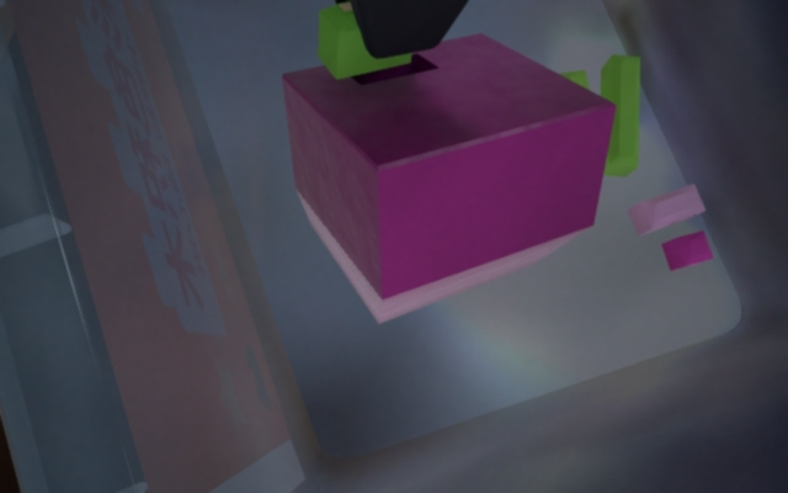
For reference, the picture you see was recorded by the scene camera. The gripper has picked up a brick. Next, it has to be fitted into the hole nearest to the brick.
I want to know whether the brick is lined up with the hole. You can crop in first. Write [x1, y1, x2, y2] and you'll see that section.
[200, 0, 490, 290]
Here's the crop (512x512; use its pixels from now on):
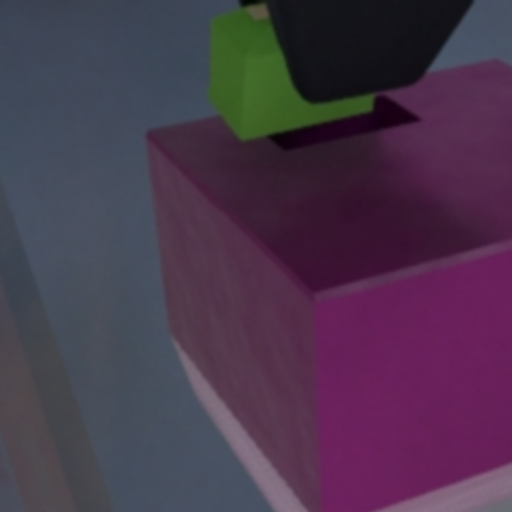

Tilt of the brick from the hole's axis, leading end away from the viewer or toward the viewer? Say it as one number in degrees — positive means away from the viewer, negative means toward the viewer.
12

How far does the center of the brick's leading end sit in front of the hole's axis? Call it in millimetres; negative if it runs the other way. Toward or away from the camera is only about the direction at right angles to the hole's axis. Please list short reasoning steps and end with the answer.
Leading end at (291, 105), hole at (336, 121)
Gap along the axis ≈ 4.0 mm
Pushed straight in, it lands at (292, 140)
Its miss has a component of 17.8 px toward the viewer
Scale that way ≈ 3.42 px/mm
Offset = 17.8 / 3.42 = 5.2 mm
Answer: 5.2

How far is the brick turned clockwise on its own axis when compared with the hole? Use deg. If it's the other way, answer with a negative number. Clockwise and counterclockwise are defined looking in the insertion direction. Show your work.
Across its leading end, its midline runs from (224, 120) to (354, 91)
Matched to the hole, that would run from (223, 118) to (355, 93)
So it's rolled about 3° anticlockwise
Answer: -3

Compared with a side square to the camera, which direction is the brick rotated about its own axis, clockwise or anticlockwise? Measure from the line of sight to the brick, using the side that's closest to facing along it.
Anticlockwise

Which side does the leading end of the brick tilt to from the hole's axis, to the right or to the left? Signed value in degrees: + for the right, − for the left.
-7
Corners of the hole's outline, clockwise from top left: (249, 122), (383, 94), (423, 120), (284, 151)
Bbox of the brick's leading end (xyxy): [208, 73, 372, 141]
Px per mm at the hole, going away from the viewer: 3.3
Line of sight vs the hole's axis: 68 degrees
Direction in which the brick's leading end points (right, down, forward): [-0.11, 0.66, 0.74]
